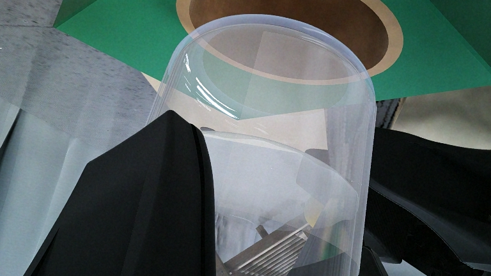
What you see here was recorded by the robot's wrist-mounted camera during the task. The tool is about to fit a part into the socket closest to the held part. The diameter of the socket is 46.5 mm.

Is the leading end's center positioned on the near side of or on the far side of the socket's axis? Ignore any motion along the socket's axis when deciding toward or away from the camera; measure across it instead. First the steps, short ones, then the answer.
Leading end at (273, 75), socket at (285, 35)
Gap along the axis ≈ 12.1 mm
Pushed straight in, it lands at (284, 27)
Its miss has a component of 8.0 px to the near side
Scale that way ≈ 2.2 px/mm
Offset = 8.0 / 2.2 = 3.6 mm
Answer: Near side
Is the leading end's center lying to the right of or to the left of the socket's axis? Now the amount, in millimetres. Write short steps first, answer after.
Leading end at (273, 75), socket at (285, 35)
Gap along the axis ≈ 12.1 mm
Pushed straight in, it lands at (284, 27)
Its miss has a component of 2.8 px left
Scale that way ≈ 4.34 px/mm
Offset = 2.8 / 4.34 = 0.6 mm
Answer: 0.6 mm left
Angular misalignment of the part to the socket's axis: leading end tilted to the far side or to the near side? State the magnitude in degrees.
11° to the far side
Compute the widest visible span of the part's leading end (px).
185
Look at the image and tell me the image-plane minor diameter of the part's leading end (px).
110
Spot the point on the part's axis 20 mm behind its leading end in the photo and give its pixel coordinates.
(254, 155)
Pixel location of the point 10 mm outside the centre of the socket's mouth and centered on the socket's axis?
(276, 73)
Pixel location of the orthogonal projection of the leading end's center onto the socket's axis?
(275, 82)
